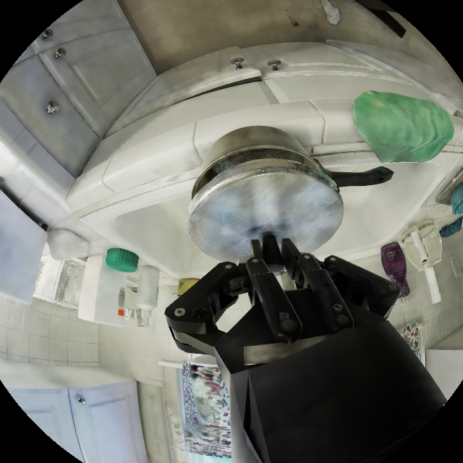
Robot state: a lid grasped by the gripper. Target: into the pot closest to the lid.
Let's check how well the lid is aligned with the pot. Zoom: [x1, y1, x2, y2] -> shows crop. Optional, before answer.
[150, 50, 400, 300]
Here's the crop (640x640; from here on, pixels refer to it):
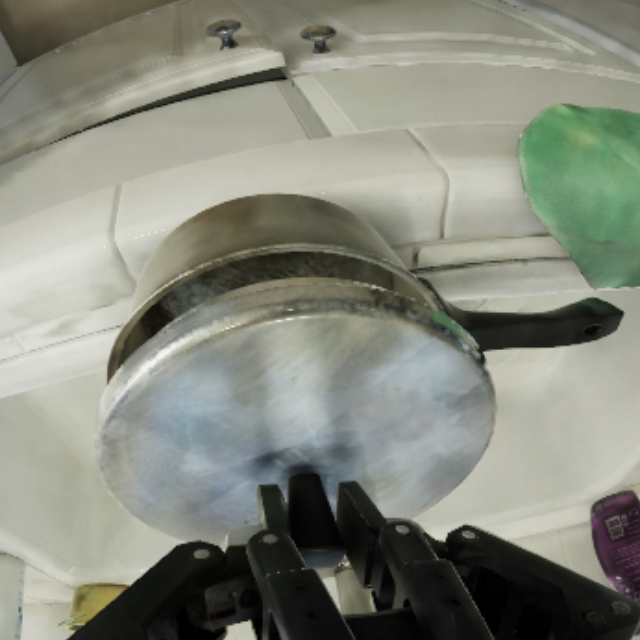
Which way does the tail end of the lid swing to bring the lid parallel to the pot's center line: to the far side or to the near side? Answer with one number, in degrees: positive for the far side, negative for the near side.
5
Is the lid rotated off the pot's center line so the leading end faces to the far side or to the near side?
far side
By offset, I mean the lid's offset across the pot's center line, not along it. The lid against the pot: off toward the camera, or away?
toward the camera
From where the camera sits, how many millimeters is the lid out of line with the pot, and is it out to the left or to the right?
1.9 mm, to the right
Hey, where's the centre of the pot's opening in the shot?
(284, 389)
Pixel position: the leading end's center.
(294, 422)
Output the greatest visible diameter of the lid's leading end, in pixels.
346
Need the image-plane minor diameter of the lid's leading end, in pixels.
227
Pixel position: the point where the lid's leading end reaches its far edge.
(306, 504)
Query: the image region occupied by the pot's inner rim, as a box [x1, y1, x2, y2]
[112, 251, 447, 470]
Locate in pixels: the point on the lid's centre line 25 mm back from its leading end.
(303, 474)
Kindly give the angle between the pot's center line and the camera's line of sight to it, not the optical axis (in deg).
53
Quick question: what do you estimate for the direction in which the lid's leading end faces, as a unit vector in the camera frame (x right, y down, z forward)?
[-0.03, -0.83, 0.56]
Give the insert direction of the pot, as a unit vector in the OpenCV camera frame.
[-0.05, -0.87, 0.48]
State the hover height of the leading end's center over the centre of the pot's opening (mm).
26.3
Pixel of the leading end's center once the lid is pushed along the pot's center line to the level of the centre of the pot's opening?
(285, 372)
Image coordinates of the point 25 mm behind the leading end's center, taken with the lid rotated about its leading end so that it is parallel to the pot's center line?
(303, 477)
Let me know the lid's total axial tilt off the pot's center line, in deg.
5
